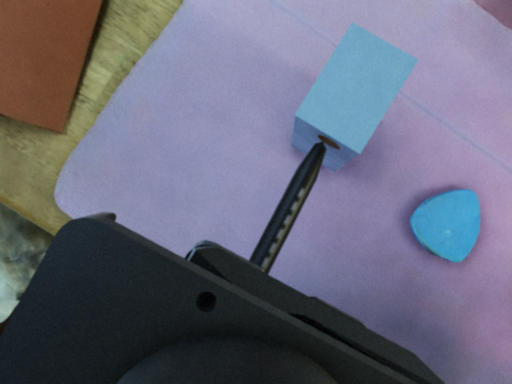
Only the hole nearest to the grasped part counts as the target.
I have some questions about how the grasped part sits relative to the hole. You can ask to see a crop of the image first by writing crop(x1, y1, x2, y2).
crop(240, 90, 370, 220)
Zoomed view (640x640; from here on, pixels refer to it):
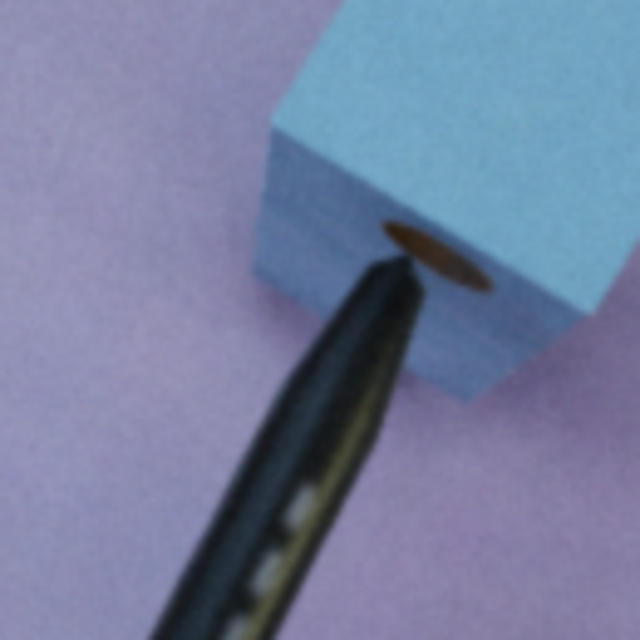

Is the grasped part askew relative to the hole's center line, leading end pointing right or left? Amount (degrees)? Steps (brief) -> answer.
Leading end at (410, 253)
30 mm back along its center line: (263, 536)
If it were straight, that would be at (240, 526)
The difference has a component of 25.1 px right
At about 10.83 px/mm, that's 25.1 / 10.83 = 2.3 mm
Its rear end leans asin(2.3 / 30) = 4° that way, so its leading end points left
So: Left, 4°
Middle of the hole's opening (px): (436, 257)
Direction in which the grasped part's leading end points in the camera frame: [0.46, -0.88, 0.09]
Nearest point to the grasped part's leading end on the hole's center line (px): (429, 269)
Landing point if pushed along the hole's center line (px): (418, 240)
